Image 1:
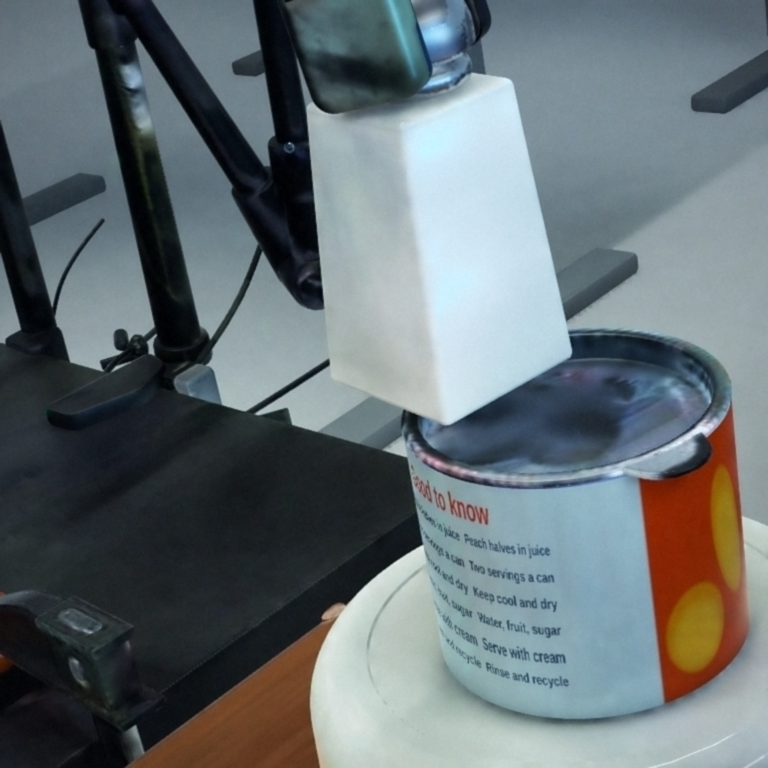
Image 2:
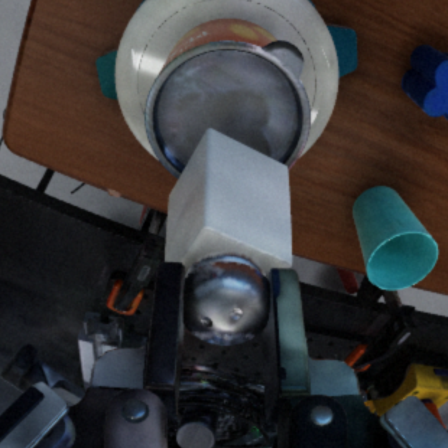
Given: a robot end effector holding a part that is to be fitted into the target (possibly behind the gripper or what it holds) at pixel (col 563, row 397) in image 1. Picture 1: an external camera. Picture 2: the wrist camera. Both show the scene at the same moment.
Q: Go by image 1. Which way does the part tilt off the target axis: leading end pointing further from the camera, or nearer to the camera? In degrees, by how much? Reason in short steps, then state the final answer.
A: Leading end at [451, 369]
50 mm back along its center line: [418, 130]
If it were straight, that would be at [412, 130]
The difference has a component of 1.3 px nearer to the camera
At about 1.62 px/mm, that's 1.3 / 1.62 = 0.8 mm
Its tail end leans asin(0.8 / 50) = 1° that way, so its leading end points further from the camera
Answer: 1 degree further
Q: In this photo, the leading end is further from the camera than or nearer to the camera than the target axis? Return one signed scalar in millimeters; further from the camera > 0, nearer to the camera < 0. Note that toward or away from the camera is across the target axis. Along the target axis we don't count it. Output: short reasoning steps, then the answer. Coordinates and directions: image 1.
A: Image 1: leading end at [451, 369], target at [563, 397]
Image 2: leading end at [227, 181], target at [227, 123]
Let g be the gap along the axis, d the offset away from image 1's camera, and s the offset to the right in image 1
s ≈ -21.0 mm
In image 1 it looks 8.4 mm out along the axis: 0.89 g + 0.45 d + 0.02 s = 8.4
In image 2 it looks 0.6 mm across the axis (right is positive): -0.93 d - 0.37 s = 0.6
Solving: g = 6.0 mm, d = 7.7 mm
Answer: 7.7
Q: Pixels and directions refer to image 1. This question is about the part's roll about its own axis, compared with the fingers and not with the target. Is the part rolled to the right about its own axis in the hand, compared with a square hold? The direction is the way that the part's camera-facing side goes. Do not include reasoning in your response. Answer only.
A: no
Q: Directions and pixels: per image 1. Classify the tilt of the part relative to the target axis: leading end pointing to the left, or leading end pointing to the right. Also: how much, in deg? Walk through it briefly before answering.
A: Leading end at [451, 369]
50 mm back along its center line: [418, 130]
If it were straight, that would be at [412, 130]
The difference has a component of 6.4 px to the right
At about 5.37 px/mm, that's 6.4 / 5.37 = 1.2 mm
Its tail end leans asin(1.2 / 50) = 1° that way, so its leading end points to the left
Answer: 1 degree left
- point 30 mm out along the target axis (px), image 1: [544, 256]
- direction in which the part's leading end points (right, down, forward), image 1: [0.14, 0.88, 0.44]
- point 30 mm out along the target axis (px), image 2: [226, 159]
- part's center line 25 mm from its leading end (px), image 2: [227, 215]
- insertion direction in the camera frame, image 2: [0.03, -0.35, 0.94]
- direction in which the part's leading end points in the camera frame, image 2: [0.02, -0.32, 0.95]
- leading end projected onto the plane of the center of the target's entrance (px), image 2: [227, 174]
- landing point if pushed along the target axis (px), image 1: [455, 396]
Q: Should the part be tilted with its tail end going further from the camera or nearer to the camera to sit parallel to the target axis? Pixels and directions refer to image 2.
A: further
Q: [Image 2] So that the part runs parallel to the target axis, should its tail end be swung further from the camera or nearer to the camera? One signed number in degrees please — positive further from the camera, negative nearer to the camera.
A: 2
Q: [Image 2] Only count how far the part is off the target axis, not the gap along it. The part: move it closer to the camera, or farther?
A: Closer
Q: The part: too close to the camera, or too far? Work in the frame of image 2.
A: Too far
